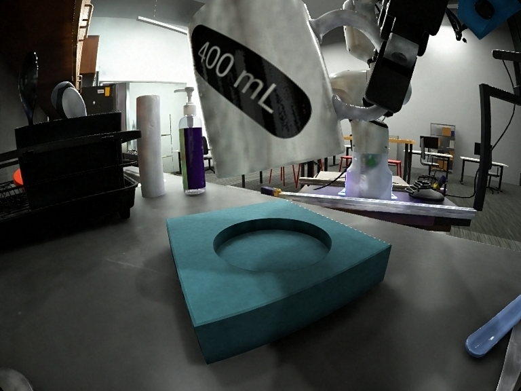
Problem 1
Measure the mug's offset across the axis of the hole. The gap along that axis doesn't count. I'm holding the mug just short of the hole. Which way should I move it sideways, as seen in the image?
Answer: Left.
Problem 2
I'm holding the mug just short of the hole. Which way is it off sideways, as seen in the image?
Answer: Right.
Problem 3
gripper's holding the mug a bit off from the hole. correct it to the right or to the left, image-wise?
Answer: to the left
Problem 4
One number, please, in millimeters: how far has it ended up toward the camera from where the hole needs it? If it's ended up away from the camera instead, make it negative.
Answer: +3 mm
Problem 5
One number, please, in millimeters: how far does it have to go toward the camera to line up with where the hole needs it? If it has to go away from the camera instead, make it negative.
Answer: -3 mm
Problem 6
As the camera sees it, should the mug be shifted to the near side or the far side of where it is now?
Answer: the far side
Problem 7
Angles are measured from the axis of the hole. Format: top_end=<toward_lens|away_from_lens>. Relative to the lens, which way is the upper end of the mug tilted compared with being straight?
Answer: top_end=away_from_lens
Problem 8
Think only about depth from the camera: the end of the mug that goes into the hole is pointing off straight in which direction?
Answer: Toward the camera
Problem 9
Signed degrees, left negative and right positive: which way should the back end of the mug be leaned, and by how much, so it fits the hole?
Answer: +11°
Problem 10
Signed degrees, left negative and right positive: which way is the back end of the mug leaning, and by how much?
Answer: -11°
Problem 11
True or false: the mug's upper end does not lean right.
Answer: true
